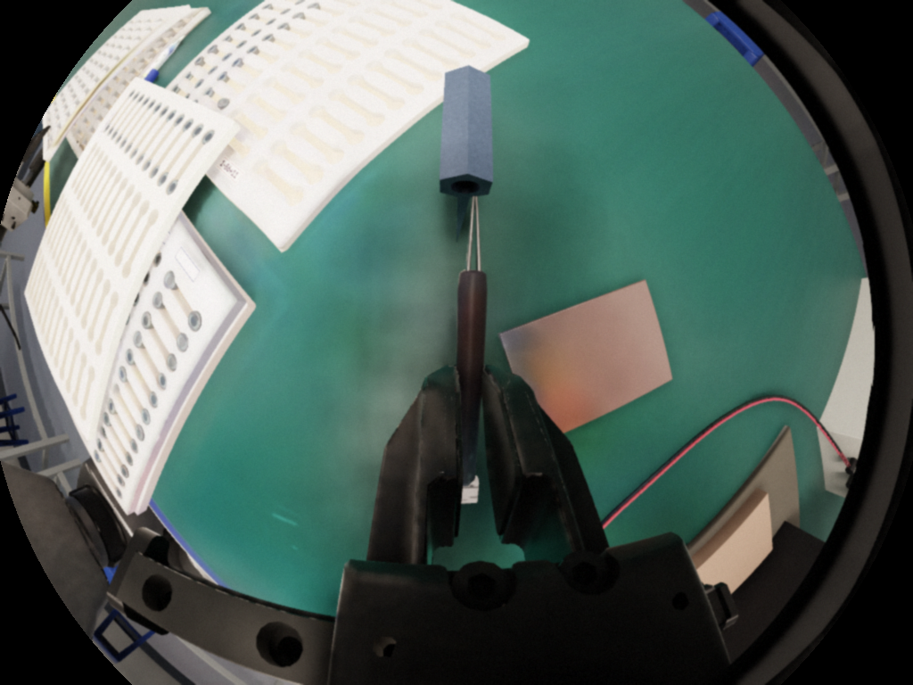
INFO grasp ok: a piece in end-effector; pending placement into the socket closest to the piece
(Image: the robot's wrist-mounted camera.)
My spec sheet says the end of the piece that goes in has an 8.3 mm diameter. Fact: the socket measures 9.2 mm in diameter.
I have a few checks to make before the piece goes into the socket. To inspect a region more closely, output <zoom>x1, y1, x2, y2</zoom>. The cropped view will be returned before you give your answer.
<zoom>420, 150, 570, 300</zoom>
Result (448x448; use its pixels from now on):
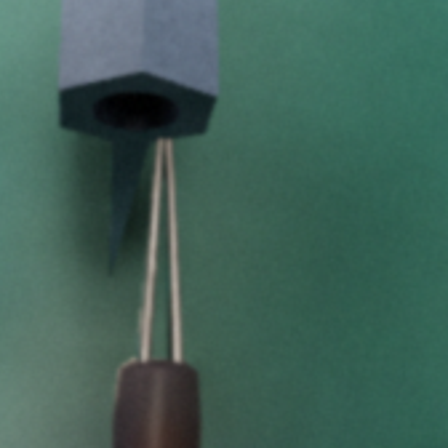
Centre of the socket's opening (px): (135, 111)
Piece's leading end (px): (164, 138)
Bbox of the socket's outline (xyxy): [91, 92, 180, 130]
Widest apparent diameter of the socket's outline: 89 px
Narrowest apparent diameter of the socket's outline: 38 px
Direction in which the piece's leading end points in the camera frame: [0.02, -0.96, -0.26]
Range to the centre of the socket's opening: 10.5 cm
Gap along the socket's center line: 5.5 mm
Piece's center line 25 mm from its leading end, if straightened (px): (162, 386)
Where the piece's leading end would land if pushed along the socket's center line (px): (165, 89)
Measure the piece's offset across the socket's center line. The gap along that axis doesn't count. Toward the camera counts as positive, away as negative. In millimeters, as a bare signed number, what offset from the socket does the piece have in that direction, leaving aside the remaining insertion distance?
5.3
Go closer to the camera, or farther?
Farther.
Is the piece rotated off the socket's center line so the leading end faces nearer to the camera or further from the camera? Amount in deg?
Nearer, 14°
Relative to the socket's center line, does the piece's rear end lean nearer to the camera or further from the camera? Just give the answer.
Further
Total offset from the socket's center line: 6.0 mm
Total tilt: 14°
